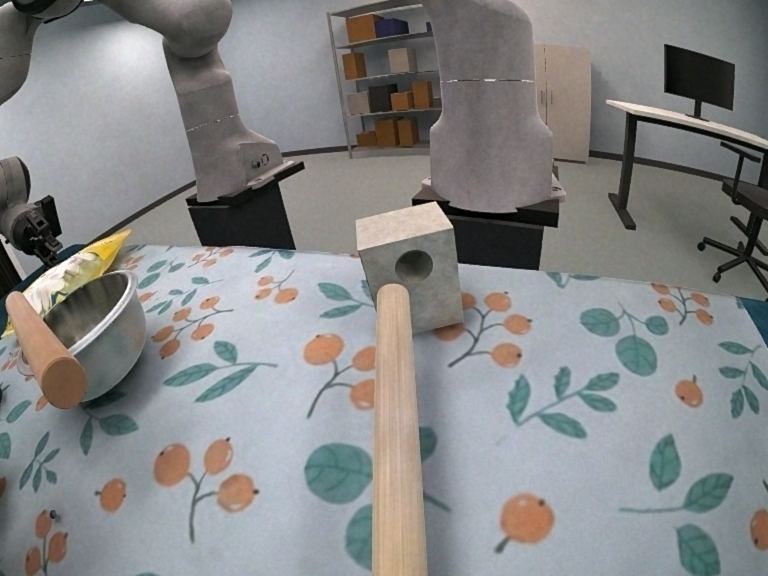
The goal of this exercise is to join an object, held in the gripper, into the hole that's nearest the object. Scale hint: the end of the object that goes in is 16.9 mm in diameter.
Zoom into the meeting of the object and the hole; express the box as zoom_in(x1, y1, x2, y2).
zoom_in(290, 170, 500, 380)
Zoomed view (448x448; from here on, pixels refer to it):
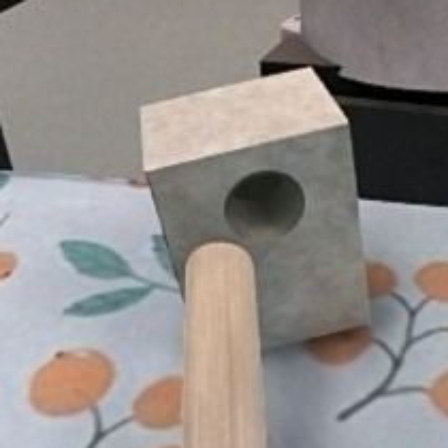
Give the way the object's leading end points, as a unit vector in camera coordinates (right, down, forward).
[0.00, -0.62, 0.79]
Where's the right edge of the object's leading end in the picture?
(252, 260)
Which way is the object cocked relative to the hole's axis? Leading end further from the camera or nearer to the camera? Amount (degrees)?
2.9° nearer
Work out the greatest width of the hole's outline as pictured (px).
82
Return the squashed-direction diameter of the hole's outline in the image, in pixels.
70
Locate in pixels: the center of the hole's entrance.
(264, 207)
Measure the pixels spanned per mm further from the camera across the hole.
3.2
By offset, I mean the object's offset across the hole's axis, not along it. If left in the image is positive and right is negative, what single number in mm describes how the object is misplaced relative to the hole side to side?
+15.5 mm
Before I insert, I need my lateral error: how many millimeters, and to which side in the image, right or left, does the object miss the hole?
15.5 mm, left
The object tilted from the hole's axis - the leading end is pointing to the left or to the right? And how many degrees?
6.7° right
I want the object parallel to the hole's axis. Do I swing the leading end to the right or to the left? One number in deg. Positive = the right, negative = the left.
-6.7
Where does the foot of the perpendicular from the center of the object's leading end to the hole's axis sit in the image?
(276, 240)
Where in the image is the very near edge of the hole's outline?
(256, 171)
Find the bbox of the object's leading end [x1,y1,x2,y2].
[186, 240, 253, 292]
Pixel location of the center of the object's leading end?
(219, 267)
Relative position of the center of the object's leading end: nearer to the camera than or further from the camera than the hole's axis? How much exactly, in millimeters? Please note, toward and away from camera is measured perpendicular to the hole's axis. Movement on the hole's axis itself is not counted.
3.3 mm further
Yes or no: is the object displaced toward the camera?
No
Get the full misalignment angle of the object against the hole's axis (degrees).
7.3
